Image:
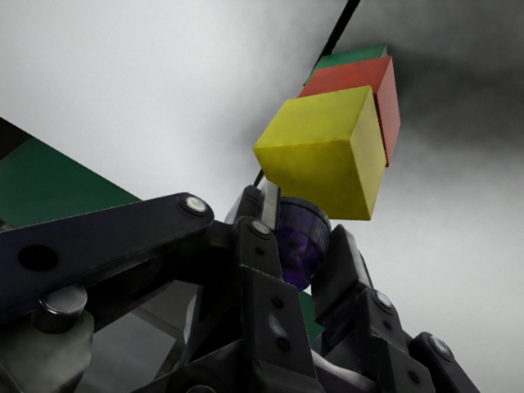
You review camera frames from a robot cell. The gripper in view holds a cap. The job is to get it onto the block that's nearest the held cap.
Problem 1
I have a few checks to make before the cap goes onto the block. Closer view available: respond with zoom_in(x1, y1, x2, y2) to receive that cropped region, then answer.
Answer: zoom_in(190, 70, 460, 340)
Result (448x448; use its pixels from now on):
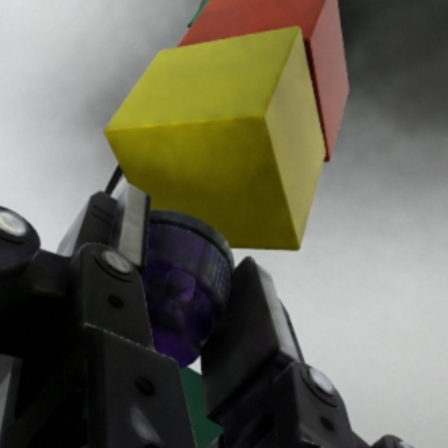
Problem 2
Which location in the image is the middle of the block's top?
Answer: (201, 192)
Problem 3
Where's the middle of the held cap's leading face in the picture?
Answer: (171, 255)
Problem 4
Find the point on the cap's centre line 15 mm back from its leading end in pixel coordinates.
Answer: (159, 300)
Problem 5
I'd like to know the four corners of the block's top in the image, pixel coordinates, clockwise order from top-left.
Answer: (100, 131), (263, 115), (300, 252), (156, 247)
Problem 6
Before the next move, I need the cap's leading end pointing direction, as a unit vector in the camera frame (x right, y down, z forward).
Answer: [0.27, -0.65, 0.71]
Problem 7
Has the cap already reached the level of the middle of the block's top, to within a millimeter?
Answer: No
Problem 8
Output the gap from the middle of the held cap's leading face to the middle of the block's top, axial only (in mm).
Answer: 30.7
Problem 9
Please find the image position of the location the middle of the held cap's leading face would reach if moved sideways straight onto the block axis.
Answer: (165, 268)
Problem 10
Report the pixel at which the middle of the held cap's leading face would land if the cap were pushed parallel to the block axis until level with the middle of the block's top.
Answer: (207, 178)
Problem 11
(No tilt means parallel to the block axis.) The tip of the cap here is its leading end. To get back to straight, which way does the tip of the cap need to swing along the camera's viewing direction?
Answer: Toward the camera
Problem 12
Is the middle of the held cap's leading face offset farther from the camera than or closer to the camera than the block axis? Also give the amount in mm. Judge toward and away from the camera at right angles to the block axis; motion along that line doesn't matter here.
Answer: 6.2 mm closer
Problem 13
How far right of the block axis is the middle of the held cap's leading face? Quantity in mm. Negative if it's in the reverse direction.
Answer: 0.0
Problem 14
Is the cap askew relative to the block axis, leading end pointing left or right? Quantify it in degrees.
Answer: 6 deg left
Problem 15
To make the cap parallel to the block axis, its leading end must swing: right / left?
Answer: Right
